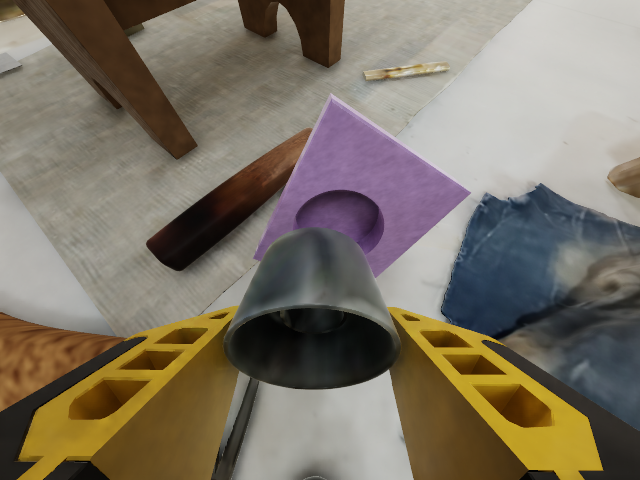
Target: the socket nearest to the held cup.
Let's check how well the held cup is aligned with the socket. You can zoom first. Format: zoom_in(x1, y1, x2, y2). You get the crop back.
zoom_in(170, 110, 450, 390)
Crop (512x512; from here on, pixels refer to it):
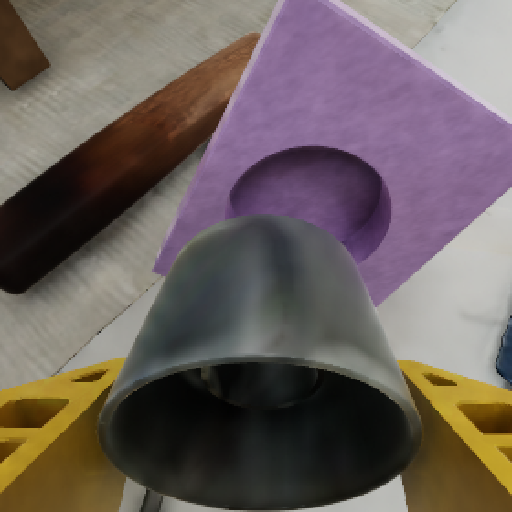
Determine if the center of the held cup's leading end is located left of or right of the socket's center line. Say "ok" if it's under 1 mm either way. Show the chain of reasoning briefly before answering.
Leading end at x=265, y=288, socket at x=307, y=222
Gap along the axis ≈ 34.3 mm
Pushed straight in, it lands at x=267, y=214
Its miss has a component of 39.5 px left
Scale that way ≈ 2.88 px/mm
Offset = 39.5 / 2.88 = 13.7 mm
Answer: left
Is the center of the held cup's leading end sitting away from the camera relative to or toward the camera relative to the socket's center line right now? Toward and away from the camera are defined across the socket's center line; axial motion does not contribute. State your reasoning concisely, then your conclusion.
Leading end at x=265, y=288, socket at x=307, y=222
Gap along the axis ≈ 34.3 mm
Pushed straight in, it lands at x=267, y=214
Its miss has a component of 8.7 px toward the camera
Scale that way ≈ 2.3 px/mm
Offset = 8.7 / 2.3 = 3.8 mm
Answer: toward
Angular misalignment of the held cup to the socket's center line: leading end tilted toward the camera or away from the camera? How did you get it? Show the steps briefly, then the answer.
Leading end at x=265, y=288
30 mm back along its center line: x=262, y=387
If it were straight, that would be at x=261, y=390
The difference has a component of 3.6 px toward the camera
At about 2.4 px/mm, that's 3.6 / 2.4 = 1.5 mm
Its rear end leans asin(1.5 / 30) = 3° that way, so its leading end points away from the camera
Answer: away
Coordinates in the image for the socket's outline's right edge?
x=391, y=219
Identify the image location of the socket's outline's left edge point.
x=225, y=224
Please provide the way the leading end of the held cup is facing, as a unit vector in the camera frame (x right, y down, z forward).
[0.00, -0.60, 0.80]
